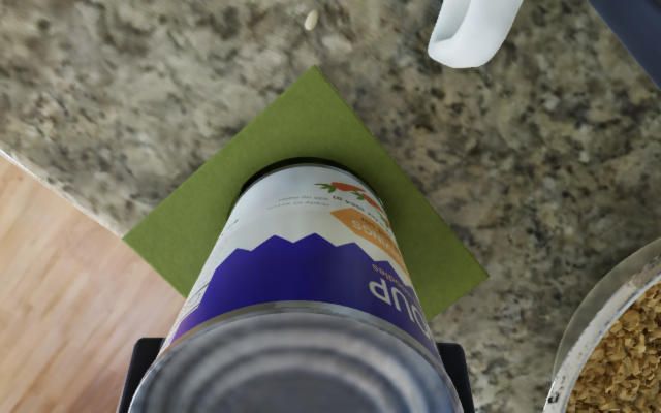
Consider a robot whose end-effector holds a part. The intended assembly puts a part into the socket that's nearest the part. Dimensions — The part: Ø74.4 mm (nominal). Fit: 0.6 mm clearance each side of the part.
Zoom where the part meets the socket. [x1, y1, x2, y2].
[220, 33, 600, 413]
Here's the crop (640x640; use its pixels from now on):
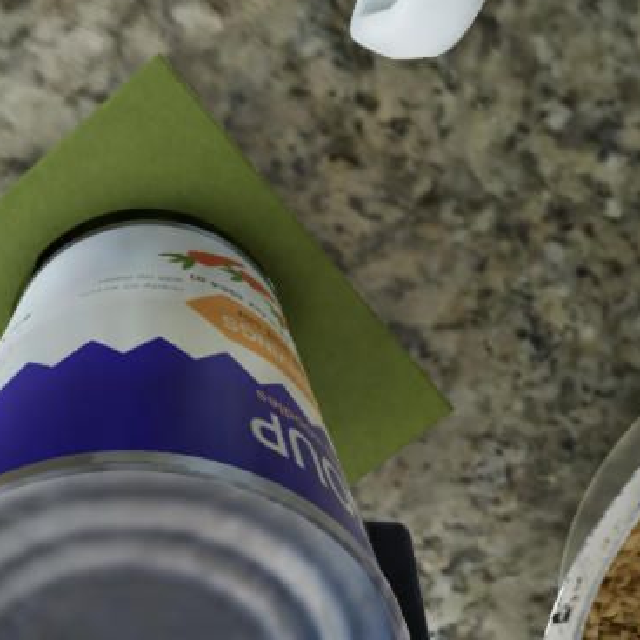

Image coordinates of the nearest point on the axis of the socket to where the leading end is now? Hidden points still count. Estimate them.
(146, 352)

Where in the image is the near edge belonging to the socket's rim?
(156, 208)

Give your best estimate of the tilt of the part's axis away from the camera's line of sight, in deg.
24°

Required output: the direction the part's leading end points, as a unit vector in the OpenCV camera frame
[-0.02, -0.34, 0.94]

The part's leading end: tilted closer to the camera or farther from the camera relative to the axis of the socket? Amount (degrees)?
closer, 3°

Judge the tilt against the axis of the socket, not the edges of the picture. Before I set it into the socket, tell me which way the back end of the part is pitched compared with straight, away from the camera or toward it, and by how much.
Away from the camera by 3°

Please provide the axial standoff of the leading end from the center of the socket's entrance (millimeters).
5.5 mm

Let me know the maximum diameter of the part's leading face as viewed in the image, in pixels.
279 px

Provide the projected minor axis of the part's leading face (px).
254 px

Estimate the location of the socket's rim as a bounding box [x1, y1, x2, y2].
[8, 208, 284, 467]

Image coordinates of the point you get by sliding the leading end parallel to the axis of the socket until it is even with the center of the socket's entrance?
(150, 347)

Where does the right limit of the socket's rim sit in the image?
(284, 354)

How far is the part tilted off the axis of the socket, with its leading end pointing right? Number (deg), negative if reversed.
0

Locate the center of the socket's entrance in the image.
(147, 344)

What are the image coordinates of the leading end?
(150, 355)

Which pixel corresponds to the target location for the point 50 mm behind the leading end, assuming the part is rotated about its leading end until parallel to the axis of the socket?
(144, 444)
